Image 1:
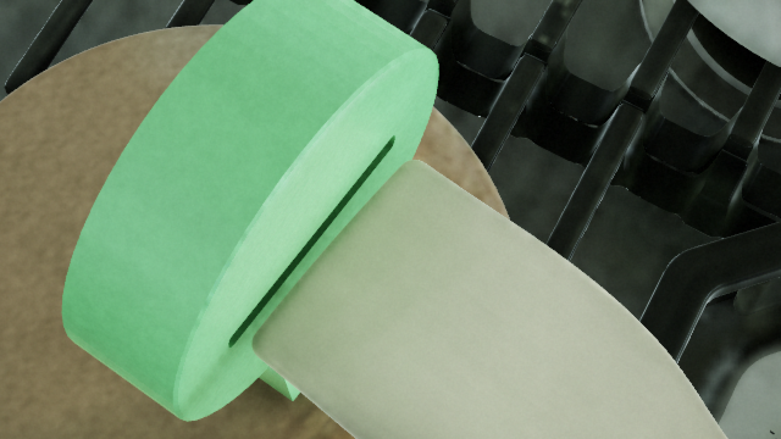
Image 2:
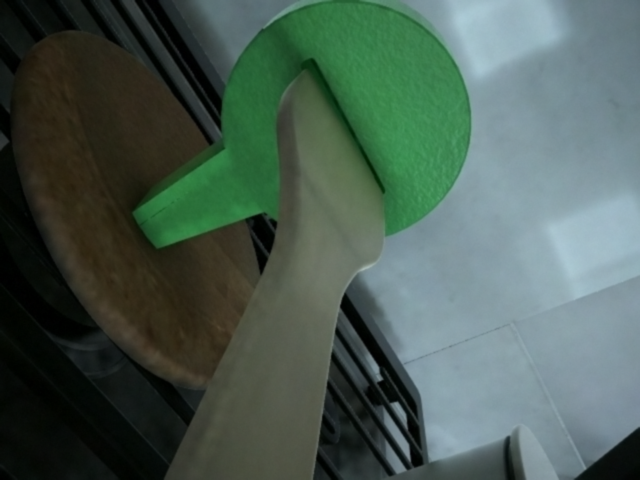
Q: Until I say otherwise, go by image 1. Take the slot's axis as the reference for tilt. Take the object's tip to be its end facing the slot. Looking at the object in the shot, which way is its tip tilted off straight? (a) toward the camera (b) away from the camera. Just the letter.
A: b
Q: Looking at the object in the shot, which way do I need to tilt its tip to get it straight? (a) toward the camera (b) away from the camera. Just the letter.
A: a
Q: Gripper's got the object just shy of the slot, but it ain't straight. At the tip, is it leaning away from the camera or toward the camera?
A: Away
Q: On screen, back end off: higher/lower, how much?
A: Lower, 3°
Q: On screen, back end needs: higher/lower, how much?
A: Higher, 3°
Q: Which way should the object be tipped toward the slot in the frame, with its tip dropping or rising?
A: dropping
